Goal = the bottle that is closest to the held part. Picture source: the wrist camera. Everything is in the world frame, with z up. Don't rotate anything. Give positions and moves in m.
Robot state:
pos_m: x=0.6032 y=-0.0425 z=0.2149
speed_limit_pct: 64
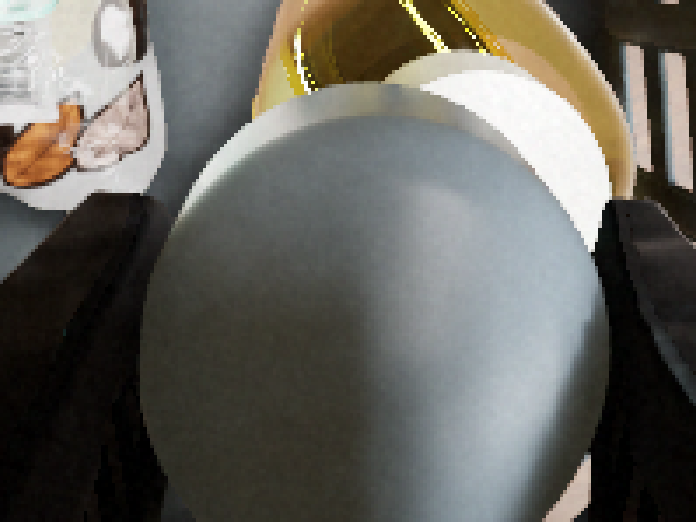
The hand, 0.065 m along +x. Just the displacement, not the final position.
x=0.0650 y=0.0000 z=0.0000
